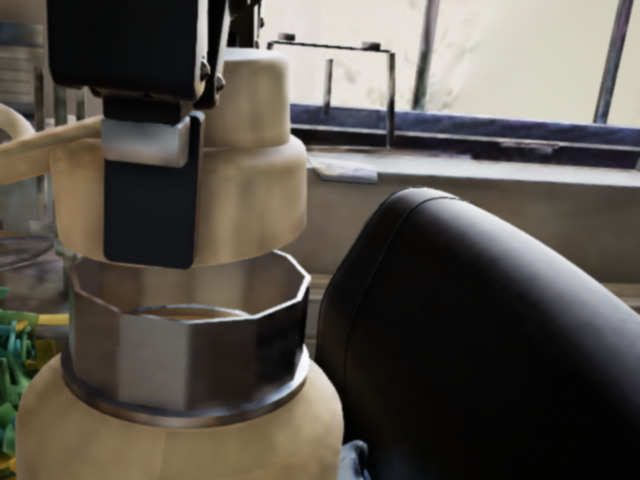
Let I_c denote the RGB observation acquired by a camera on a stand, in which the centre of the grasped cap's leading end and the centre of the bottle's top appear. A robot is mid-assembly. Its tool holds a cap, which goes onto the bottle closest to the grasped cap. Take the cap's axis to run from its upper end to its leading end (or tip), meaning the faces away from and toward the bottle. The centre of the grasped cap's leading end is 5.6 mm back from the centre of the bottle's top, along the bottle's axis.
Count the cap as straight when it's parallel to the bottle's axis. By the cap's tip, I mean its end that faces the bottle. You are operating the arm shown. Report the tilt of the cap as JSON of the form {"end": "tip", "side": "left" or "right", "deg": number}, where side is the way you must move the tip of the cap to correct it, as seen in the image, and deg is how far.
{"end": "tip", "side": "left", "deg": 5.2}
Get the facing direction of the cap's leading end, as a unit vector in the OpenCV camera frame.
[-0.01, 0.95, 0.32]
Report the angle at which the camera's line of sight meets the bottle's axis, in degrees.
68.1 degrees
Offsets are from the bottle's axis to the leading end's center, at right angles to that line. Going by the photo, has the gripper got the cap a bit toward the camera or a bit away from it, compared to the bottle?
A bit away from the camera, 21.5 mm.
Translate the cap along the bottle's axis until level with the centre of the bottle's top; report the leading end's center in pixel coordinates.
[184, 243]
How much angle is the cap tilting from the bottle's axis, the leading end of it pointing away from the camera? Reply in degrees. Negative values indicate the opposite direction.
-0.8
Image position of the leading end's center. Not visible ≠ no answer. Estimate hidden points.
[185, 225]
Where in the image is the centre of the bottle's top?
[192, 271]
